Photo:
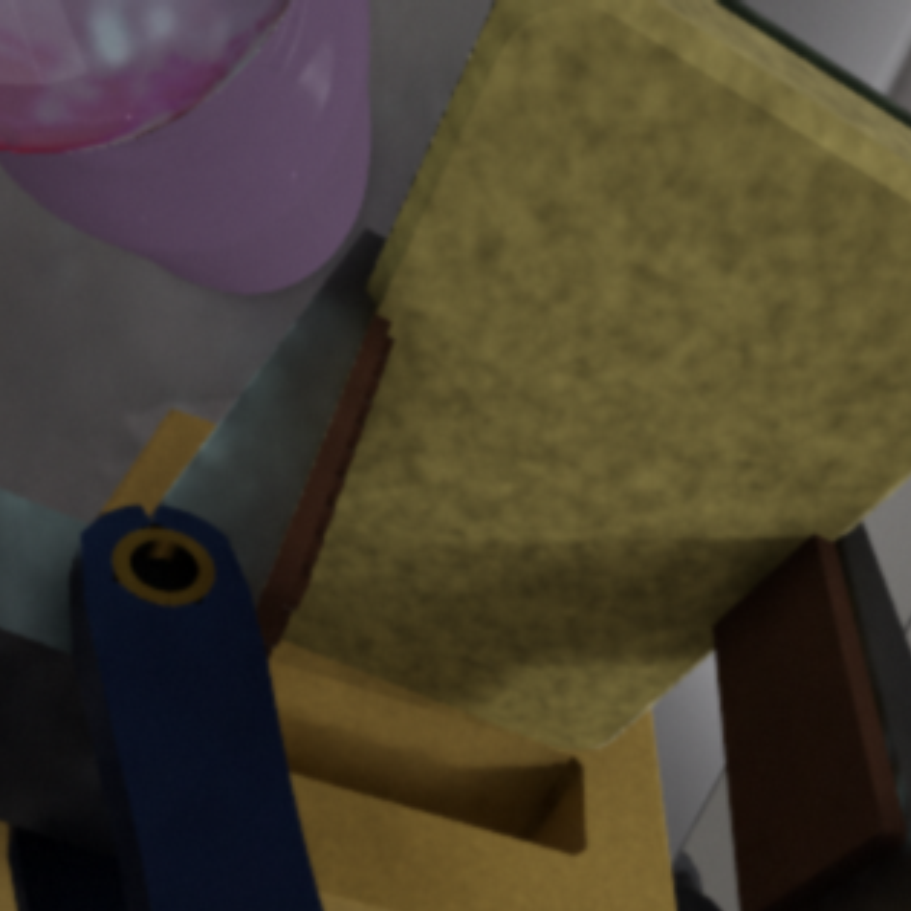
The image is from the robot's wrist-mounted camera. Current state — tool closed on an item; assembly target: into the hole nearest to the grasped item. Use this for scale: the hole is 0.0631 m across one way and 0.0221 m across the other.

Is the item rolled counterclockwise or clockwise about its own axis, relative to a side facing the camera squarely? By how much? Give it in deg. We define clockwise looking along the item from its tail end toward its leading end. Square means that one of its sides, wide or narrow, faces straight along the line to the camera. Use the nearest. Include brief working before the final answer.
Across its leading end, its midline runs from (254, 576) to (580, 710)
Square to the camera, that would run from (280, 539) to (569, 753)
So it's rolled about 18° counterclockwise
Answer: 18 deg counterclockwise
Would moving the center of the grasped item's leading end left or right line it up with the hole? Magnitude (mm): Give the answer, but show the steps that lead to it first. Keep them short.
Leading end at (425, 646), hole at (415, 754)
Gap along the axis ≈ 21.1 mm
Pushed straight in, it lands at (383, 731)
Its miss has a component of 38.7 px left
Scale that way ≈ 5.91 px/mm
Offset = 38.7 / 5.91 = 6.5 mm
Answer: 6.5 mm right
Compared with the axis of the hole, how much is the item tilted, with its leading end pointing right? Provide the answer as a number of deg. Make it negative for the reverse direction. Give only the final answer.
-7
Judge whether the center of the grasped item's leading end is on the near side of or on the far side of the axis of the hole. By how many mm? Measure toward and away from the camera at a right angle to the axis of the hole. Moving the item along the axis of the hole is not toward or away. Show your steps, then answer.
Leading end at (425, 646), hole at (415, 754)
Gap along the axis ≈ 21.1 mm
Pushed straight in, it lands at (383, 731)
Its miss has a component of 6.1 px to the far side
Scale that way ≈ 4.38 px/mm
Offset = 6.1 / 4.38 = 1.4 mm
Answer: 1.4 mm to the far side
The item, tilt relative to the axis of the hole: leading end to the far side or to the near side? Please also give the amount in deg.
9 deg to the far side
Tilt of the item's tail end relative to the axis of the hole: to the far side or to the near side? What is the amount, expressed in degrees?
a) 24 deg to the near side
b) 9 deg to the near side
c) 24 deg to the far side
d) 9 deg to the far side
b
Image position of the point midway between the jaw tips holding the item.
(579, 416)
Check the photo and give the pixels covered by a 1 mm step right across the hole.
5.9
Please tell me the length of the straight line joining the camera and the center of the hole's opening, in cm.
16.6 cm
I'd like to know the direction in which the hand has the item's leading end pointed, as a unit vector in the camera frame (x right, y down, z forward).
[-0.45, 0.59, 0.67]
